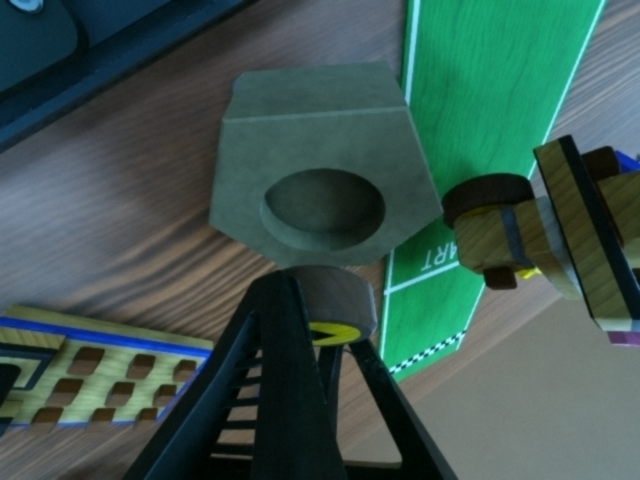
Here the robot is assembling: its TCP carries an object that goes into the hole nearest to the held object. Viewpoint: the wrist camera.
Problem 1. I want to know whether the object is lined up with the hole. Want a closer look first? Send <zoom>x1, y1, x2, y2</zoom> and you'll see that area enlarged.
<zoom>210, 160, 480, 430</zoom>
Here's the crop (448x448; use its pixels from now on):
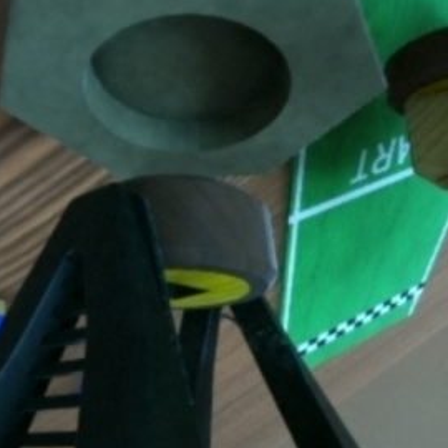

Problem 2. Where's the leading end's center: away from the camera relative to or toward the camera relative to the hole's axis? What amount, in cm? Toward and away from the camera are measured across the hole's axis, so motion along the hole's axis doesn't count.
Away, 2.4 cm

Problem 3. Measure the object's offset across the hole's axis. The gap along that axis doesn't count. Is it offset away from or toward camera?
Away

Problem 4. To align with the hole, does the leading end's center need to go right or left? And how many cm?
Right, 0.4 cm

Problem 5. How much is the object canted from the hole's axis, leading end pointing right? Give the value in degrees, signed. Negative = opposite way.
0
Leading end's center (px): [173, 214]
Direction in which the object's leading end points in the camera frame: [-0.01, -0.82, 0.58]
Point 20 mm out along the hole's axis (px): [187, 165]
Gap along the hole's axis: 2.2 cm
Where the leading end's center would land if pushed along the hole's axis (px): [173, 148]
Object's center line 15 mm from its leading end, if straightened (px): [172, 270]
